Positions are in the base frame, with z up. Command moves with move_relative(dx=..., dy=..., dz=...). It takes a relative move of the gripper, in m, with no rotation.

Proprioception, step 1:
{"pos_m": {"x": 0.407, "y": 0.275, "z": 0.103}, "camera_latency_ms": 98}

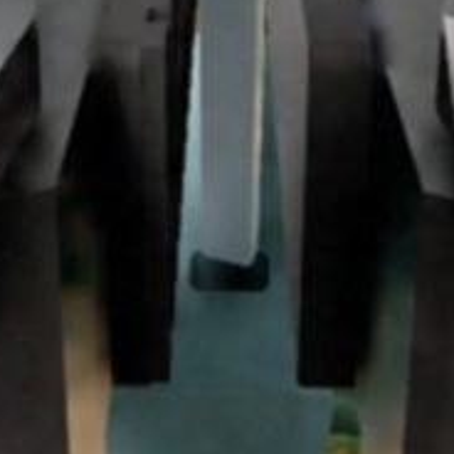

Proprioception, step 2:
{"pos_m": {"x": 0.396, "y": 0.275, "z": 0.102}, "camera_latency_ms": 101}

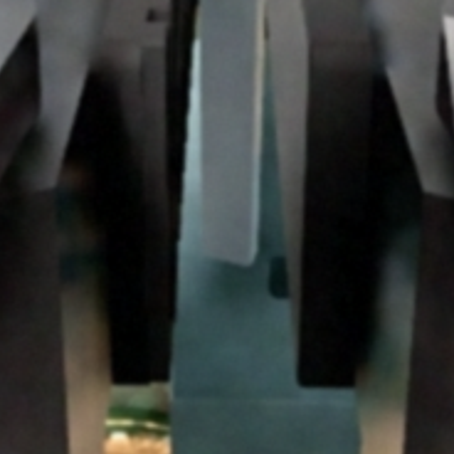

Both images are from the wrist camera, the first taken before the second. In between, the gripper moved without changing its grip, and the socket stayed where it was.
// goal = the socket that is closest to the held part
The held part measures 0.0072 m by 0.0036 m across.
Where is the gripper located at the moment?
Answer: {"x": 0.396, "y": 0.275, "z": 0.102}

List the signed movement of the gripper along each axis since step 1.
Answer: {"x": -0.011, "y": 0.000, "z": -0.001}

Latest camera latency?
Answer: 101 ms

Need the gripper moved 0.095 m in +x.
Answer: move_relative(dx=0.095, dy=0.000, dz=0.000)
